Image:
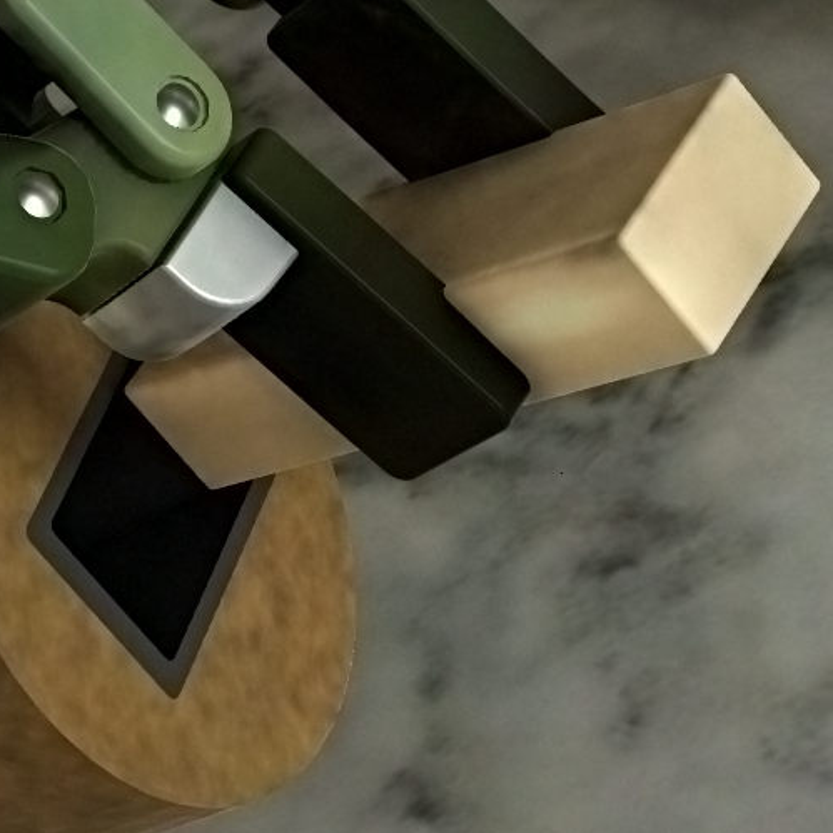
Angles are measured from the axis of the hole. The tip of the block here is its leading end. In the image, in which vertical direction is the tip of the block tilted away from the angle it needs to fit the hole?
Up
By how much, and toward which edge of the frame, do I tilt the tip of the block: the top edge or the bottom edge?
4° toward the bottom edge
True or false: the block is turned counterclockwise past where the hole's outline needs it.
False
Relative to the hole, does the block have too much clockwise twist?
Yes.
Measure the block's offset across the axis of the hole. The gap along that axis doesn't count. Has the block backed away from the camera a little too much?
Yes
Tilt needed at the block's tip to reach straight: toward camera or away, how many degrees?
Toward, 15°
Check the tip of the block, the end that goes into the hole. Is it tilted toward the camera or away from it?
Away from it
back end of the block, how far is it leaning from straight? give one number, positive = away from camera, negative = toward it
-15°
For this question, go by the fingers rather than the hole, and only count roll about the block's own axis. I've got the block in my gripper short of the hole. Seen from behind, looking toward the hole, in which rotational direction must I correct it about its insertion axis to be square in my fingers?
Counter-clockwise
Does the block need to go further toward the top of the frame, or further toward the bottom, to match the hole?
Further toward the bottom
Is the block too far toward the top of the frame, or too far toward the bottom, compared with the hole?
Too far toward the top
